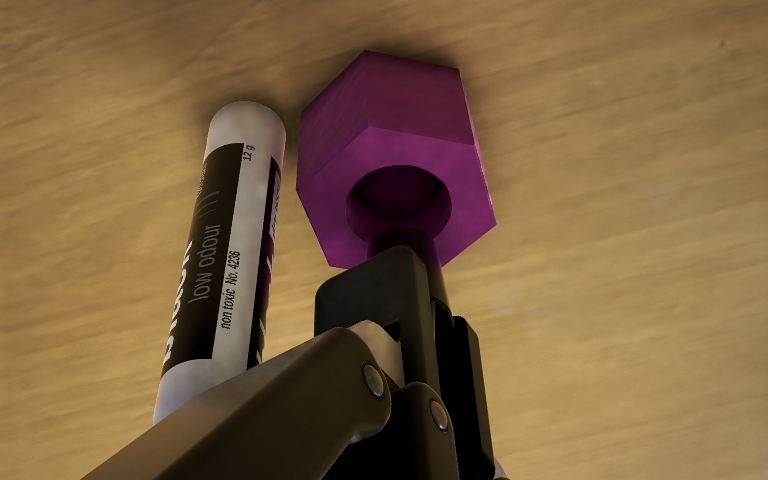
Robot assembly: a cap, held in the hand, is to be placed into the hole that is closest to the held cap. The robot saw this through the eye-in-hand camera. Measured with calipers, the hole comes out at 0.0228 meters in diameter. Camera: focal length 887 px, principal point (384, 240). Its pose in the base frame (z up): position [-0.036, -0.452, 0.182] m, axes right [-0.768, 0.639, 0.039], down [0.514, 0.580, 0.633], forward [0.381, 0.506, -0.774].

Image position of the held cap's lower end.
(402, 252)
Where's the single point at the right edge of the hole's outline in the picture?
(452, 204)
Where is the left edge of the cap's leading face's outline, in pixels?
(366, 255)
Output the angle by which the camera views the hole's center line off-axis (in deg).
37°
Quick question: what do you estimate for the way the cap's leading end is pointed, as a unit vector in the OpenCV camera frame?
[-0.03, -0.64, 0.77]
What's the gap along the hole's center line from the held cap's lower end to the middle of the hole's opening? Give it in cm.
0.52 cm
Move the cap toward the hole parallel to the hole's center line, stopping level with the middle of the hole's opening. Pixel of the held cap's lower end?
(400, 237)
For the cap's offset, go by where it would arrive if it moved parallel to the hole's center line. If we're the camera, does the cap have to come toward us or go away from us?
toward us
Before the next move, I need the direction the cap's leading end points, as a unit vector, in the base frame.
[-0.01, 0.00, -1.00]
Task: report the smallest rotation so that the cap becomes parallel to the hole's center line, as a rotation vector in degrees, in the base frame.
[0, -1, 0]
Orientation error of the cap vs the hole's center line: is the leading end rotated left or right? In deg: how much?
right, 1°
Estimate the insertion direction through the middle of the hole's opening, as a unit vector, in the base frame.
[0.00, 0.00, -1.00]
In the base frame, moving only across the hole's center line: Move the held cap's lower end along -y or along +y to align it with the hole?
-y
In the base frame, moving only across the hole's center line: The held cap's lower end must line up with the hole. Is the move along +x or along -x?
-x
